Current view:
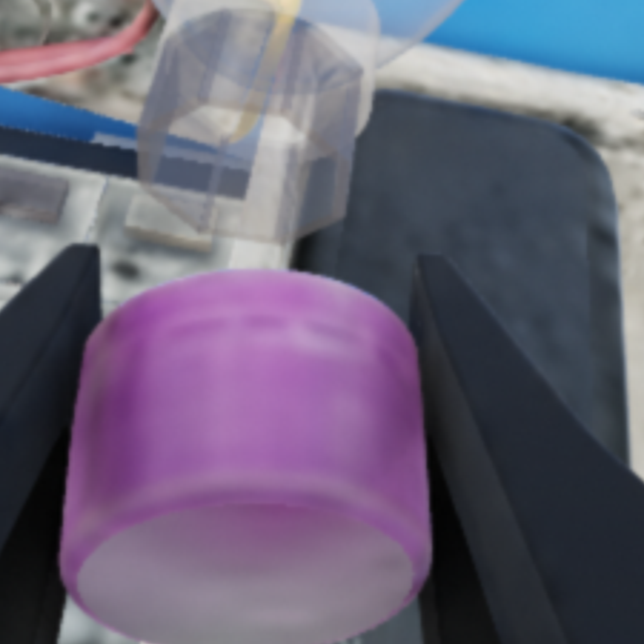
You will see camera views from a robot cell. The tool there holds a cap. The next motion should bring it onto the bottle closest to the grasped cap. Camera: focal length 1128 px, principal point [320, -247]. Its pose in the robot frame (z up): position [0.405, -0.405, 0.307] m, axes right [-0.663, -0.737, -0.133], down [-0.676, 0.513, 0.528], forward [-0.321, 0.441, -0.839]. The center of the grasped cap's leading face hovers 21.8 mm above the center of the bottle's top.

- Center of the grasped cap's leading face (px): [250, 365]
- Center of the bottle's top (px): [241, 174]
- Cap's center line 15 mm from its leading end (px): [247, 555]
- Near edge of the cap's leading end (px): [273, 266]
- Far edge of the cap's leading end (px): [231, 450]
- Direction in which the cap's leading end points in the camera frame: [-0.03, -0.54, 0.84]
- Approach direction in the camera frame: [0.13, -0.53, 0.84]
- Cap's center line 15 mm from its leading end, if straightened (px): [215, 552]
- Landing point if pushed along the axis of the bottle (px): [288, 164]

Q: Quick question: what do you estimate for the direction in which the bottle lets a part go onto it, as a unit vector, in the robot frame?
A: [0.00, 0.00, -1.00]

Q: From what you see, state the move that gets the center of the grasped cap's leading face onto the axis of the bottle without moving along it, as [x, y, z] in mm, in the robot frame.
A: [1.5, 5.6, 0.0]

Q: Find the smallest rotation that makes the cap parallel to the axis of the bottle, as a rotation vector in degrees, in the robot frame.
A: [-7, 7, 0]

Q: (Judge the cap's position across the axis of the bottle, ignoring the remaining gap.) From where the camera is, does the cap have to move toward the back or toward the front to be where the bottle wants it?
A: back

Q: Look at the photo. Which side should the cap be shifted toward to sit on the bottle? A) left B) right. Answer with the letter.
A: A

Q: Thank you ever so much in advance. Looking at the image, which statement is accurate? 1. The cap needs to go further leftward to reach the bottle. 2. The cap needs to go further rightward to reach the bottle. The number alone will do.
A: 1

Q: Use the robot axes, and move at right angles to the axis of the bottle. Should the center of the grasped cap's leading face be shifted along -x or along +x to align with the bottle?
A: +x

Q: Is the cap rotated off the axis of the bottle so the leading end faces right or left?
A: Left

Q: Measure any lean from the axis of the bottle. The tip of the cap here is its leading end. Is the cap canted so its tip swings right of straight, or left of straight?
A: Left
